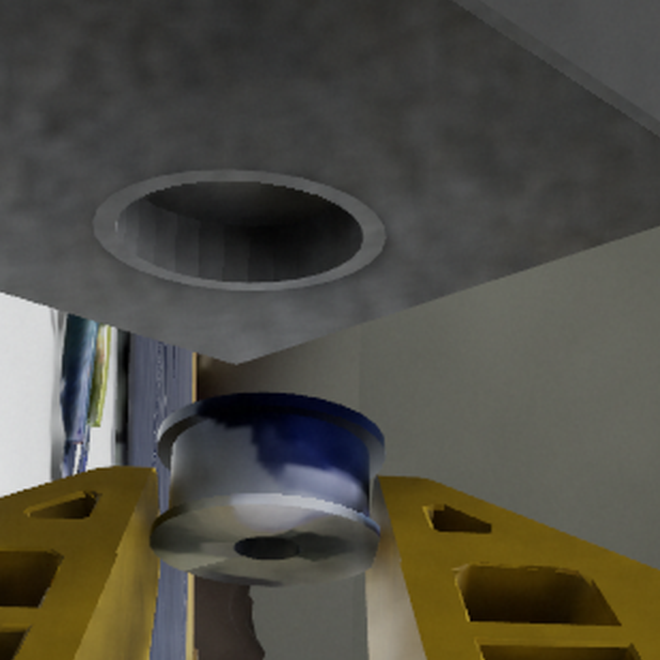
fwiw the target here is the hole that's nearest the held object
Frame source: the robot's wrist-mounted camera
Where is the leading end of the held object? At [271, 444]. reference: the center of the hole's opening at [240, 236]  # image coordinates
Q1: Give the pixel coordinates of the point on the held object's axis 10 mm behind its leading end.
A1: [268, 540]
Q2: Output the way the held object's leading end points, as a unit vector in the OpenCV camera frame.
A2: [0.01, -0.92, 0.39]
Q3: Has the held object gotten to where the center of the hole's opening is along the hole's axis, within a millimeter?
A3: no
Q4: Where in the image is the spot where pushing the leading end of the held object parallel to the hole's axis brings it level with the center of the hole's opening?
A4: [276, 257]
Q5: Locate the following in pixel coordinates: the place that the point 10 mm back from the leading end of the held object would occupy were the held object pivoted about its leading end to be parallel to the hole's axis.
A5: [269, 545]
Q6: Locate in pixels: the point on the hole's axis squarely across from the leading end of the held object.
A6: [234, 430]
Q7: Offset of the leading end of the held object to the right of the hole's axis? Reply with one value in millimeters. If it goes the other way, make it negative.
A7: 3.5
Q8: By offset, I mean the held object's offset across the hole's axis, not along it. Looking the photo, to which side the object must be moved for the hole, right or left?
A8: Left
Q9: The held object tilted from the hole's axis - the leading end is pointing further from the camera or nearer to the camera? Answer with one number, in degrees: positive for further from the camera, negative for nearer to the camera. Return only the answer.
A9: 10
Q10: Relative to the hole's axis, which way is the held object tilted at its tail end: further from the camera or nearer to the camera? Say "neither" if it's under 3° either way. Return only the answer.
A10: nearer
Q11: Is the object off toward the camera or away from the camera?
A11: away from the camera
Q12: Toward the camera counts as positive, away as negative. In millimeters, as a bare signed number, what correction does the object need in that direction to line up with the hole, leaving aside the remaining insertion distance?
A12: 4.7
